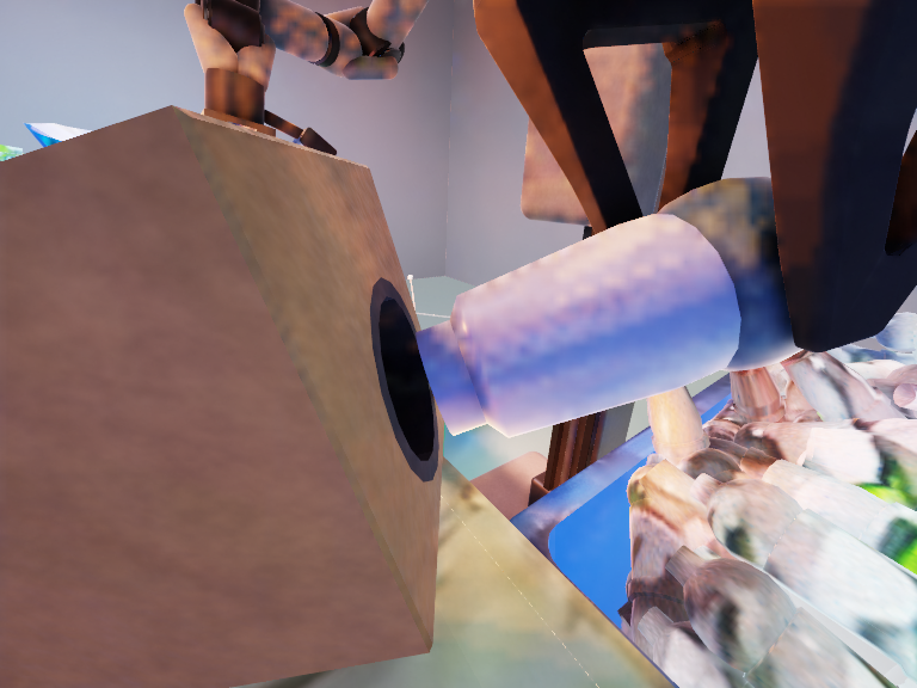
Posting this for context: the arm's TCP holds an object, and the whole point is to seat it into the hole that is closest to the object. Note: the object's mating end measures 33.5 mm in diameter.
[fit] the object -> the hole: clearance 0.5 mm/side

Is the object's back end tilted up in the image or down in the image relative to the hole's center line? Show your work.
Leading end at [435, 383]
50 mm back along its center line: [668, 298]
If it were straight, that would be at [688, 321]
The difference has a component of 28.3 px up in the image
At about 5.12 px/mm, that's 28.3 / 5.12 = 5.5 mm
Its back end leans asin(5.5 / 50) = 6° that way, so its leading end points down in the image
=> up

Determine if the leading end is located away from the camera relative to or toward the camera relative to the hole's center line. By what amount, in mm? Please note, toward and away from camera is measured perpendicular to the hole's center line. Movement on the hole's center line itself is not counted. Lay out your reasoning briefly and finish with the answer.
Leading end at [435, 383], hole at [410, 377]
Gap along the axis ≈ 5.1 mm
Pushed straight in, it lands at [411, 388]
Its miss has a component of 2.2 px toward the camera
Scale that way ≈ 1.15 px/mm
Offset = 2.2 / 1.15 = 1.9 mm
=> toward, 1.9 mm

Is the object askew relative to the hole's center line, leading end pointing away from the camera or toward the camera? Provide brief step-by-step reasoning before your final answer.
If it were straight, the object would be seen about 80° from end-on
It's seen about 85° from end-on
Its back end leans 85 - 80 = 5° away from the camera, so its leading end points toward the camera
=> toward

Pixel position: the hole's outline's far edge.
[426, 374]

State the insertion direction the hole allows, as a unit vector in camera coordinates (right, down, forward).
[-0.97, 0.24, 0.09]
